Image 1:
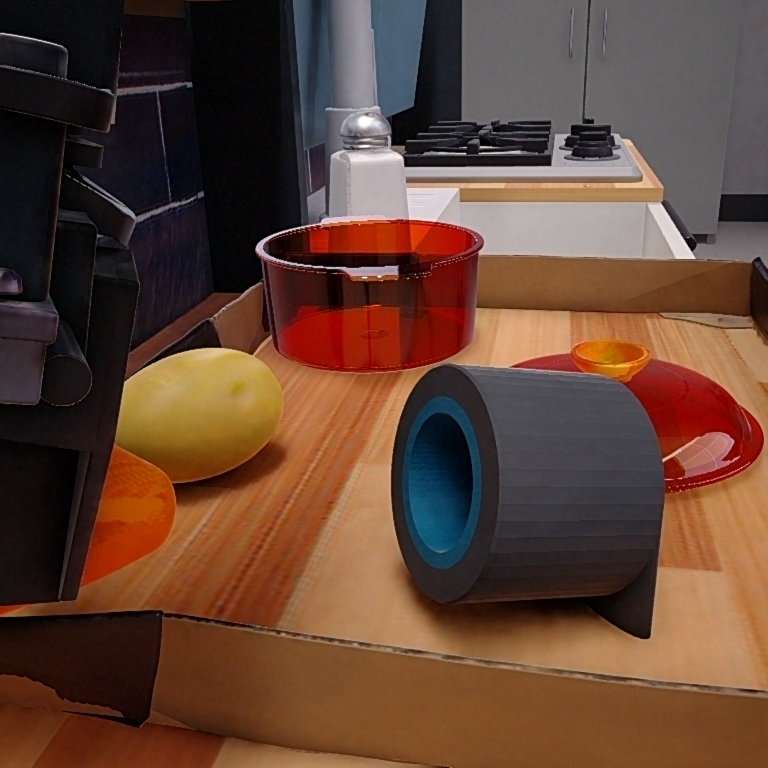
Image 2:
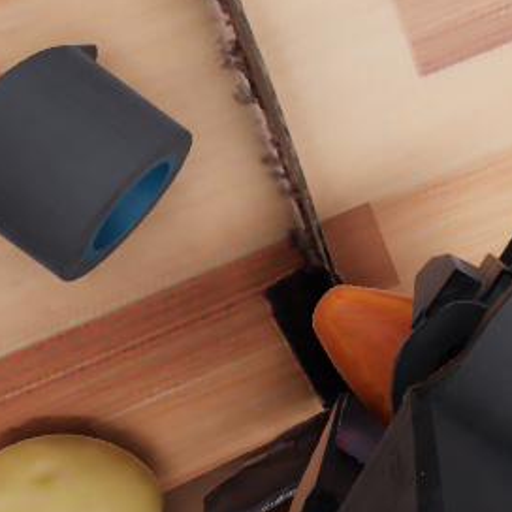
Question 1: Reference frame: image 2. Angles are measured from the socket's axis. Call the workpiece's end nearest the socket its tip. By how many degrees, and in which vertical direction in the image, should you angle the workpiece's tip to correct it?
3° up
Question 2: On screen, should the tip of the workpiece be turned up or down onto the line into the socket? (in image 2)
up
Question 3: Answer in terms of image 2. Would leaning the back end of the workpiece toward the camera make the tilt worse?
Yes
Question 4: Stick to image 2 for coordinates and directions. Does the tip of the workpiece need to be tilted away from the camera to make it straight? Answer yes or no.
no
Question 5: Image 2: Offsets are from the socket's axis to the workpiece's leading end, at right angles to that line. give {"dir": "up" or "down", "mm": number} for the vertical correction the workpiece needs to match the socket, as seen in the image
{"dir": "down", "mm": 8}
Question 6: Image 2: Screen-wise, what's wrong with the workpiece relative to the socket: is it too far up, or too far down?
It's too far up on the screen.
